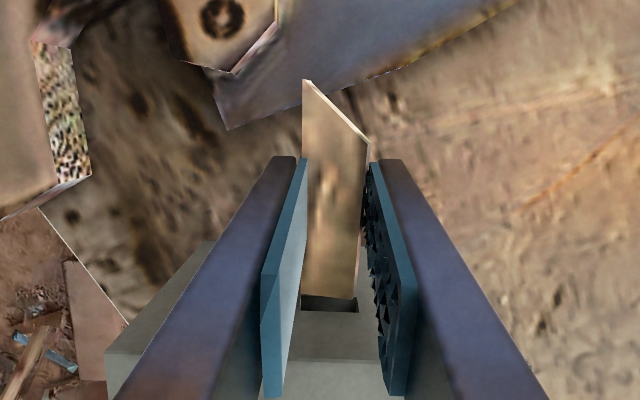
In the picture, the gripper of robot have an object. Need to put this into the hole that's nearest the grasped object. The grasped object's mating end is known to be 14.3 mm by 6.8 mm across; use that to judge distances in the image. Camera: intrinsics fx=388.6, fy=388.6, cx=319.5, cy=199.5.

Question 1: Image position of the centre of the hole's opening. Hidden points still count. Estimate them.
[329, 303]

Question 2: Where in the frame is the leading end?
[328, 291]

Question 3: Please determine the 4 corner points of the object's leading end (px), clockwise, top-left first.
[307, 282], [356, 289], [352, 301], [300, 293]

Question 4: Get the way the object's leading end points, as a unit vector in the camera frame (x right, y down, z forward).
[-0.04, 0.97, 0.24]

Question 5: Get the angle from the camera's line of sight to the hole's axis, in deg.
61°

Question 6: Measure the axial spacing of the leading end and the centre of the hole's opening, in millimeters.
5.5 mm

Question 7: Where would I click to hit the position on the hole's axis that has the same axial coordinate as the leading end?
[329, 285]

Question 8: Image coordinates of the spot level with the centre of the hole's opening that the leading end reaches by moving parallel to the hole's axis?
[328, 310]

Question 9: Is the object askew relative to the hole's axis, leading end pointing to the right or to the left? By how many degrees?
0°

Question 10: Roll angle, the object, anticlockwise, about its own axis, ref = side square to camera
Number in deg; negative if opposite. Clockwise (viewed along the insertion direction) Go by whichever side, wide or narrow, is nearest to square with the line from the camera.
-11

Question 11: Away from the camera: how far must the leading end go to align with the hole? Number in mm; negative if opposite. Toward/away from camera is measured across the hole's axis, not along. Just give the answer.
3.5

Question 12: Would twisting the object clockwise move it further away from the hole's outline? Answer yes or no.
Yes

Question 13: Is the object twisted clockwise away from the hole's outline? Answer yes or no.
Yes

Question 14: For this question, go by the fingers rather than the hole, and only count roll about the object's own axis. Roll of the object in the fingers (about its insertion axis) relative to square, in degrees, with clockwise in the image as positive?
11°
